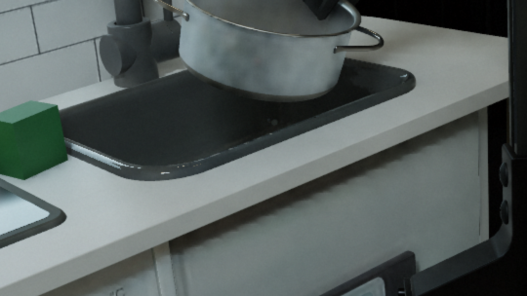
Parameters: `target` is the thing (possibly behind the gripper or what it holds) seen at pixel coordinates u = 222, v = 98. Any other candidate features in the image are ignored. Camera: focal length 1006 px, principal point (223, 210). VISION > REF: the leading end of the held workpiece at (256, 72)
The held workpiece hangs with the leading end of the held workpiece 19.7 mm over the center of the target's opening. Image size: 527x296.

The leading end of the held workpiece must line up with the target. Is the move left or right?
left
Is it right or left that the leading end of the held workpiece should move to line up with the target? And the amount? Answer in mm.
left, 26 mm
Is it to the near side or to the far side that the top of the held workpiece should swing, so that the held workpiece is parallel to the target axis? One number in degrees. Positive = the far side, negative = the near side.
7.0
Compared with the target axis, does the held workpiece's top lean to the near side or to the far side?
near side
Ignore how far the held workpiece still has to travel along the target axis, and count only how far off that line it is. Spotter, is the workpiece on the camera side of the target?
Yes
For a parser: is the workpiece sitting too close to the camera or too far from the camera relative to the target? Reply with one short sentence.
It is too close to the camera.
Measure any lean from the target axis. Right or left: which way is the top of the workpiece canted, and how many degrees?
Right, 15.8 degrees
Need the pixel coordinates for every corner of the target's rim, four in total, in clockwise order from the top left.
(26, 121), (268, 44), (421, 75), (158, 175)
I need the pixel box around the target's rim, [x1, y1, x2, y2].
[26, 44, 421, 175]
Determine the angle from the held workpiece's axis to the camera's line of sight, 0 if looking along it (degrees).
68.2°
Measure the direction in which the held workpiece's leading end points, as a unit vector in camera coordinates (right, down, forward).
[-0.16, 0.85, 0.50]
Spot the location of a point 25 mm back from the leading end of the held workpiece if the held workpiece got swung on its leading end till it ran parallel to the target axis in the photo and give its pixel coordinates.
(253, 37)
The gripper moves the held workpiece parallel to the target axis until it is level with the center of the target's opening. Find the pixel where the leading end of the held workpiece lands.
(259, 100)
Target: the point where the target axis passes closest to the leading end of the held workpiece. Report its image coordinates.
(219, 72)
